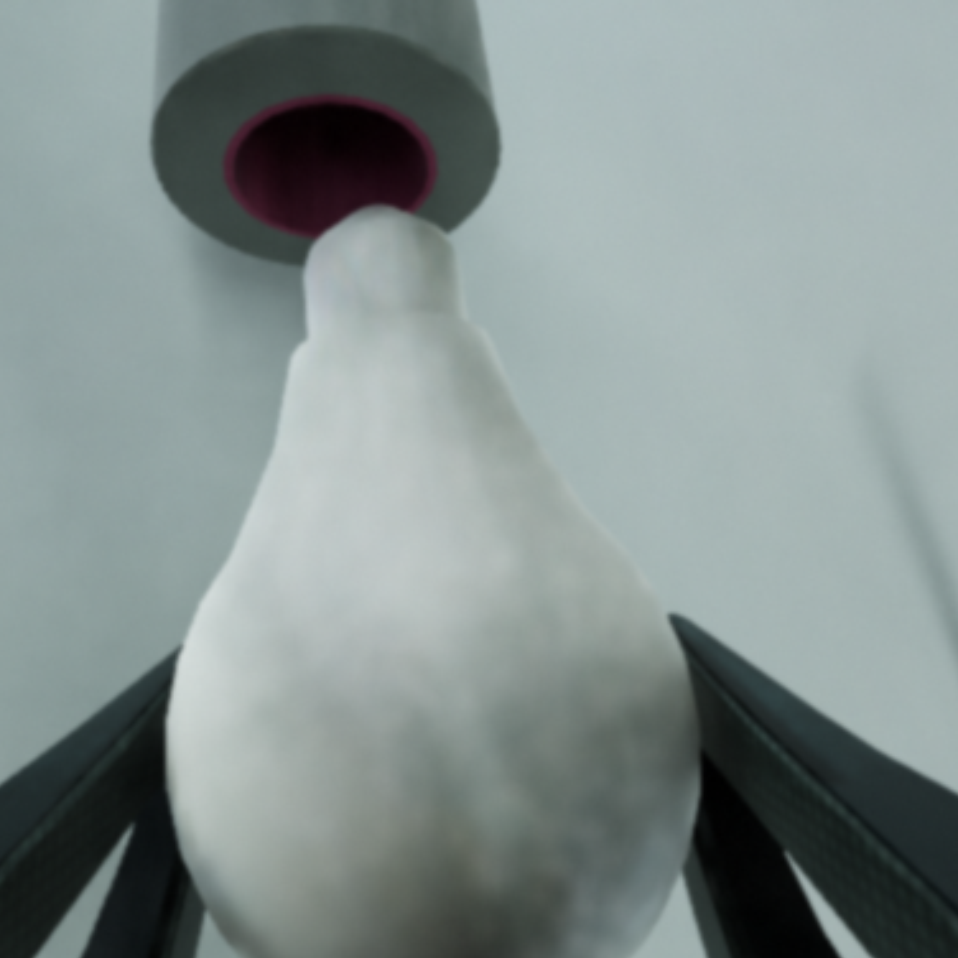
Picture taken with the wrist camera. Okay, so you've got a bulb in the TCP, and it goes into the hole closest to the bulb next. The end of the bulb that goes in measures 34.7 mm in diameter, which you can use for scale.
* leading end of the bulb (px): [376, 223]
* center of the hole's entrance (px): [332, 177]
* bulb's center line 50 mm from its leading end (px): [409, 509]
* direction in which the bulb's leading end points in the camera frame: [-0.12, -0.93, 0.34]
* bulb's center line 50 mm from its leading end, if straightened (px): [402, 510]
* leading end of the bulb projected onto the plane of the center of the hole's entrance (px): [370, 160]
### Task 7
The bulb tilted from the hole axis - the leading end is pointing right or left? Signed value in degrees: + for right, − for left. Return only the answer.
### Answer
-1
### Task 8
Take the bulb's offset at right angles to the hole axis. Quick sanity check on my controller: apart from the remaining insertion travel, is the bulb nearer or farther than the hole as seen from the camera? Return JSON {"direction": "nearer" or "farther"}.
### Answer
{"direction": "nearer"}
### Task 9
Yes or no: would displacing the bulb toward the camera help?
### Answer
No
